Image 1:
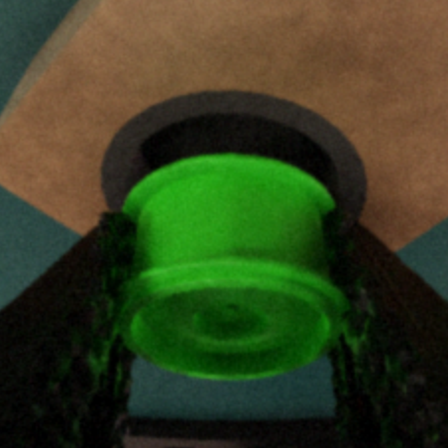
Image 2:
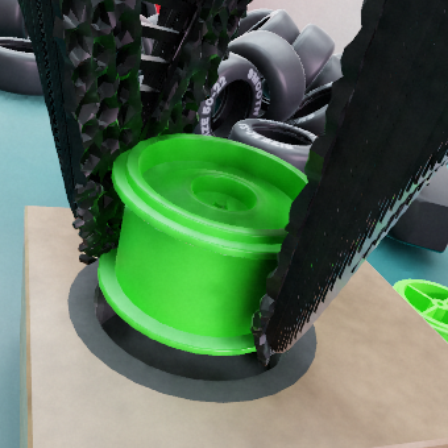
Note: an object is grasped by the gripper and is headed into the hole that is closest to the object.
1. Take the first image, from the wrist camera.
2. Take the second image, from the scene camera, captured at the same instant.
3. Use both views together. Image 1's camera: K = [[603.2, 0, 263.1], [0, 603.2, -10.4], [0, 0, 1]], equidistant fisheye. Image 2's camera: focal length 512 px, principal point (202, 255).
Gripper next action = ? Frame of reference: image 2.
Tilt the object's rear end 4 deg further from the camera, pivoting on its leading end. Shift the object 0.7 mm to the right and 0.7 mm further from the camera. Then push it straight in.
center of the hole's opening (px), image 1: (232, 197)
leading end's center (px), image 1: (229, 220)
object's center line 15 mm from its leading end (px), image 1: (230, 298)
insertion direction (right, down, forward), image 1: [0.01, -0.45, 0.89]
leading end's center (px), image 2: (196, 288)
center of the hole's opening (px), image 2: (195, 307)
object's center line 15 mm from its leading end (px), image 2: (217, 215)
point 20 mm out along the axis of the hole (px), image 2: (220, 208)
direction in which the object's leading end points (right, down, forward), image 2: [-0.23, 0.80, 0.56]
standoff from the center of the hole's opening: 4.5 mm
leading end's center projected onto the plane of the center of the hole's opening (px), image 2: (191, 308)
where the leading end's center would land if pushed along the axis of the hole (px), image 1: (230, 200)
